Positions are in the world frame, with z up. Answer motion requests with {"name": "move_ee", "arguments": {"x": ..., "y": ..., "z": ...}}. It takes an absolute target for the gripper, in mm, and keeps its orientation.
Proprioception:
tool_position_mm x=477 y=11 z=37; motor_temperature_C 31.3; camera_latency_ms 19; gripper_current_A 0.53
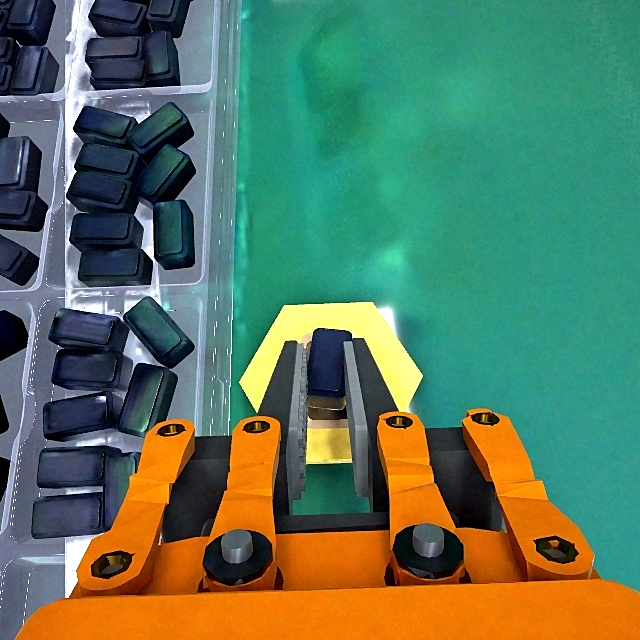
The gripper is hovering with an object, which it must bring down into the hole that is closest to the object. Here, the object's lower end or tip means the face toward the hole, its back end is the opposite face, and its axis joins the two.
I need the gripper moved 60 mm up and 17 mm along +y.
{"name": "move_ee", "arguments": {"x": 477, "y": 28, "z": 97}}

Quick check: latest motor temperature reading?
31.3 C
